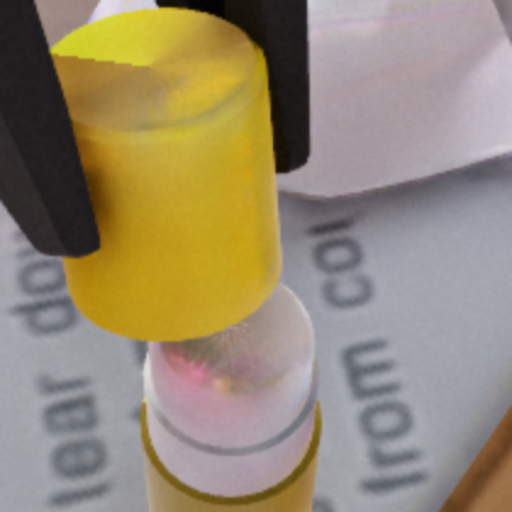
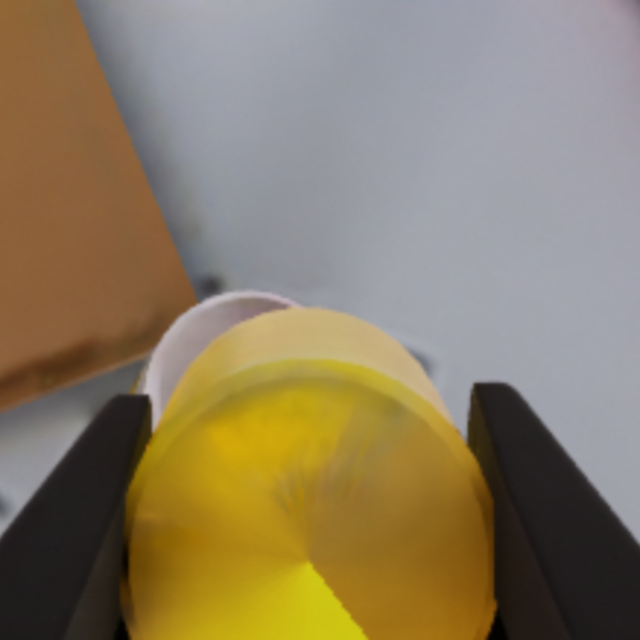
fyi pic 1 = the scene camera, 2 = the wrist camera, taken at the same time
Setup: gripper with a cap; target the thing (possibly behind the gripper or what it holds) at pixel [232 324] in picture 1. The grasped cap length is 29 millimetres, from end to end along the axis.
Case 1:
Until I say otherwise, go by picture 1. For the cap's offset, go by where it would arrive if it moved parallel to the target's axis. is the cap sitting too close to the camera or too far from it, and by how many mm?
too far from the camera, 4 mm
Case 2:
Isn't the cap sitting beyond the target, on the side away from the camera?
Yes
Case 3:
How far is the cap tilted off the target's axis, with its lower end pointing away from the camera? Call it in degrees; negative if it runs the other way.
-21
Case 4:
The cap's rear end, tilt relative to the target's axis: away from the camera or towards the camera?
away
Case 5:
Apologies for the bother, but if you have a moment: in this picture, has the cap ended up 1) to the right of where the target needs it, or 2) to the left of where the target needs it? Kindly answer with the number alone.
2
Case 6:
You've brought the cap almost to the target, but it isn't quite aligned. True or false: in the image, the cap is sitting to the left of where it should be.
True
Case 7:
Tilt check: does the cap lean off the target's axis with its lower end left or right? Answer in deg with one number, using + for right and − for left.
4
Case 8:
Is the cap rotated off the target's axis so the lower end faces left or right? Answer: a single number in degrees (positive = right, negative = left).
4
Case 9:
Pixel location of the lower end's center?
(174, 267)
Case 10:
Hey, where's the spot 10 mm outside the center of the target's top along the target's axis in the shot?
(233, 286)
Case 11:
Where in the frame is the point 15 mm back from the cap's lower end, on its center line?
(161, 168)
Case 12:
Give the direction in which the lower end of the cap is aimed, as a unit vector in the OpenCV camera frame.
[0.05, 0.78, 0.62]
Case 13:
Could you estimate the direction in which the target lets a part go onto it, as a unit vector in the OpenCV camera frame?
[-0.04, 0.52, 0.85]
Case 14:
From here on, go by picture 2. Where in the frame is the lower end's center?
(305, 459)
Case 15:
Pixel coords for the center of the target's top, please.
(254, 389)
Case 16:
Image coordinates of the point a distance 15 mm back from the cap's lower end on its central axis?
(306, 505)
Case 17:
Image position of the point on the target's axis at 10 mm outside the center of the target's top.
(265, 368)
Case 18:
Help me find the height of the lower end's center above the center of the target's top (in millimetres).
7
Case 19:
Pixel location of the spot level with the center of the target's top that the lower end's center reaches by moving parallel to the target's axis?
(295, 470)
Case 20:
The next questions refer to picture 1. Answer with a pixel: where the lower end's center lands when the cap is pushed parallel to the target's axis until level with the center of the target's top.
(175, 295)
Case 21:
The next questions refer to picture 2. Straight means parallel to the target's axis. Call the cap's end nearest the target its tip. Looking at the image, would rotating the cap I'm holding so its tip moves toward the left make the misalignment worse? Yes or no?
No
